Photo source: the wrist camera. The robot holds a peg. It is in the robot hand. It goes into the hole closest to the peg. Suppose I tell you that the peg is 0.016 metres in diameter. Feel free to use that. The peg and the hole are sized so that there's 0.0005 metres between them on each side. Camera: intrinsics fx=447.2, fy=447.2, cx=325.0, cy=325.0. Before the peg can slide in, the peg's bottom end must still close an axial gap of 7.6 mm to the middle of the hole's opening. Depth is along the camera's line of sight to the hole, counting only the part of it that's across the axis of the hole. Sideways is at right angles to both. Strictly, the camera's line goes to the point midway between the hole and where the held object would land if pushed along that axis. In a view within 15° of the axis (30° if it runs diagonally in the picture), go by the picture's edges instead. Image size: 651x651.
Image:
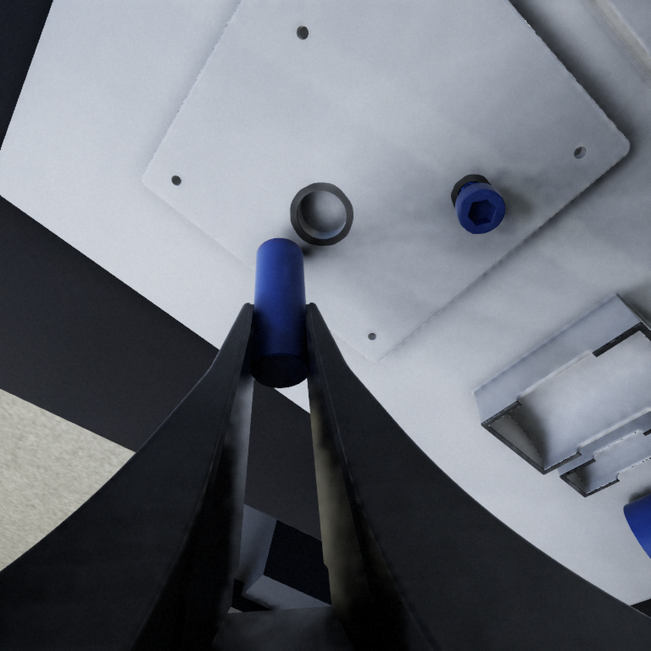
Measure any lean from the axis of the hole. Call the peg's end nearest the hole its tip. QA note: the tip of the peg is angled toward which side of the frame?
Left

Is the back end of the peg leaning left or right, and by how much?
Right, 18°

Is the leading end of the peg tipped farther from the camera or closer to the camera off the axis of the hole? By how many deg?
closer, 10°

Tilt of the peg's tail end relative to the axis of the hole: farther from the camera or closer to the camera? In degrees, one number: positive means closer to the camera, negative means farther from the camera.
-10

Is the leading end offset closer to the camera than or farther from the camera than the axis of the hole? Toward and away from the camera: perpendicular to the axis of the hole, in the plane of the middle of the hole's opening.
farther
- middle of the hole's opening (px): (321, 216)
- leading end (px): (279, 255)
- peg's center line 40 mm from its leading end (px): (280, 346)
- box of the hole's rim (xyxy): [296, 190, 346, 240]
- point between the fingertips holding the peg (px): (277, 309)
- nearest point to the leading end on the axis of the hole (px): (318, 223)
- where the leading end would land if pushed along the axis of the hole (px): (284, 247)
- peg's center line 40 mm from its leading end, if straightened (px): (247, 314)
